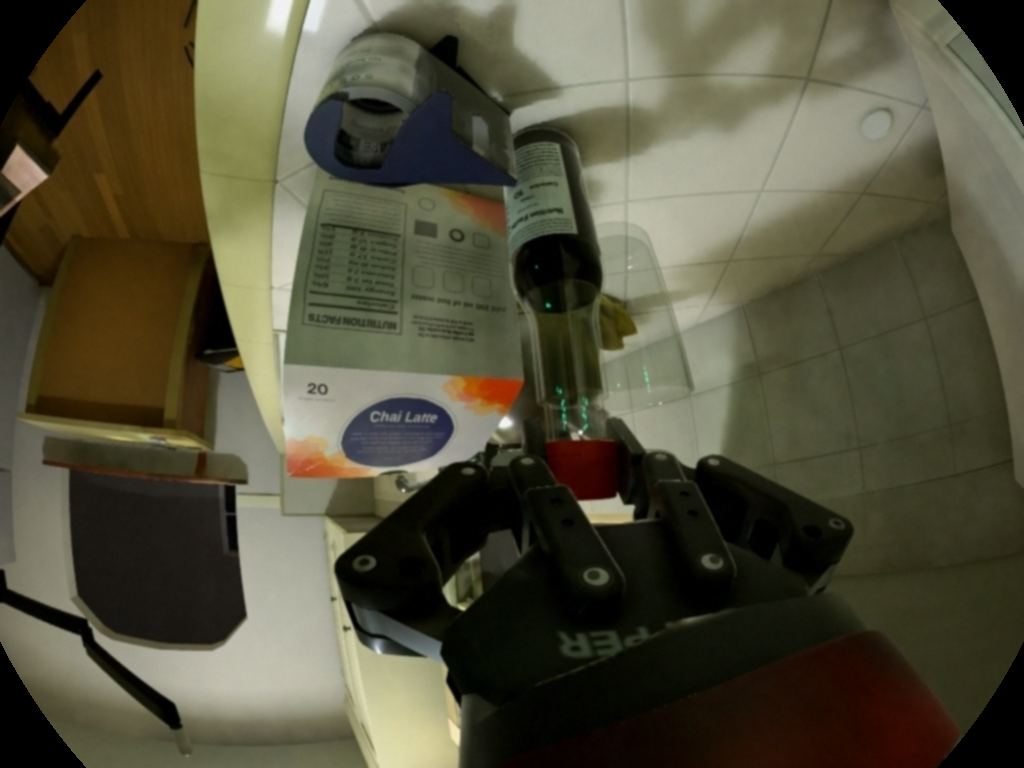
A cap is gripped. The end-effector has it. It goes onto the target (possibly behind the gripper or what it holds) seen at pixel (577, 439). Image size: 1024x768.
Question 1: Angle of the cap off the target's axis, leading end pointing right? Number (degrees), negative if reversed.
+3.9
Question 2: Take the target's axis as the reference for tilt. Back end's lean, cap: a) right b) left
b
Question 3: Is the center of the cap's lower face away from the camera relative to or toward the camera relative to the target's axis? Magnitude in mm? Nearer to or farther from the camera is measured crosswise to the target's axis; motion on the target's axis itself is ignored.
Hard to tell from this view: somewhere between 17.0 mm toward and 3.0 mm away. I'd look again from closer, or from another side.
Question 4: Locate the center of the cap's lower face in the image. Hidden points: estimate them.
(577, 443)
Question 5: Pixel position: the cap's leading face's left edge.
(538, 444)
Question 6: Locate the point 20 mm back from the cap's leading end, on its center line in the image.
(578, 492)
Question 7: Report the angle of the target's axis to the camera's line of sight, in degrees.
84.7°
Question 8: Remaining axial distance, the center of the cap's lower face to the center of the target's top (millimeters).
2.6 mm
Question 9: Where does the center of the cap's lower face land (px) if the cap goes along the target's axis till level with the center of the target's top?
(576, 437)
